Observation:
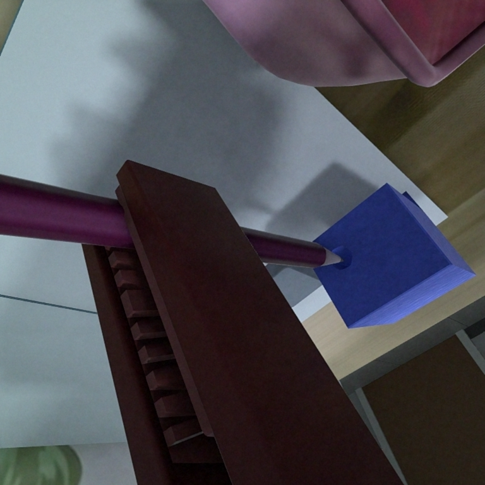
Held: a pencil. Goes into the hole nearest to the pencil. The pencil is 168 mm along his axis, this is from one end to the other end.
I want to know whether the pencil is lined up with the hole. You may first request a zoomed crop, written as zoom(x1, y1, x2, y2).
zoom(270, 220, 370, 320)
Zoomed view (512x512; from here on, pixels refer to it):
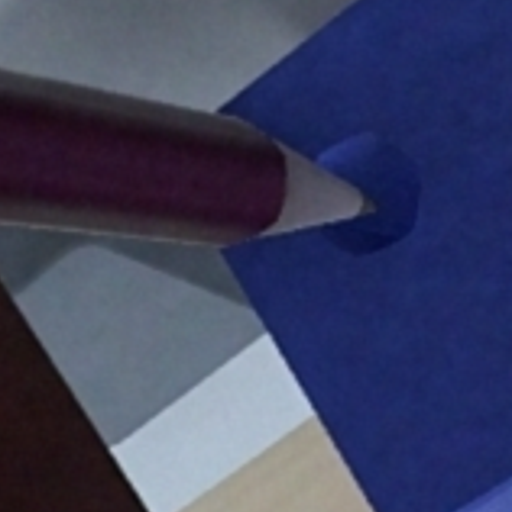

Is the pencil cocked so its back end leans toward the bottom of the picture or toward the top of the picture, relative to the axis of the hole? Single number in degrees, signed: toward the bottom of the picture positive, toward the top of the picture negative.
+1

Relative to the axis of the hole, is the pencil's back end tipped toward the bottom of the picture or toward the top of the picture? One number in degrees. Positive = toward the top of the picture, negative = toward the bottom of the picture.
-1

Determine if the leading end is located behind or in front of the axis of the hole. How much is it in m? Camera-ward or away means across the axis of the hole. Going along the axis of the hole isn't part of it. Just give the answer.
0.0022 m in front
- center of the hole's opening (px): (363, 194)
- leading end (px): (373, 205)
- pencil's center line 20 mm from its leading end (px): (242, 184)
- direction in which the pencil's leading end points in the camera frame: [0.63, 0.11, 0.77]
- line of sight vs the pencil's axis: 24 degrees
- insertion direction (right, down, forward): [0.63, 0.13, 0.77]
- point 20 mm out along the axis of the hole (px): (235, 165)
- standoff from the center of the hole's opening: 0.0026 m
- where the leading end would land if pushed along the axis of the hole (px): (387, 208)
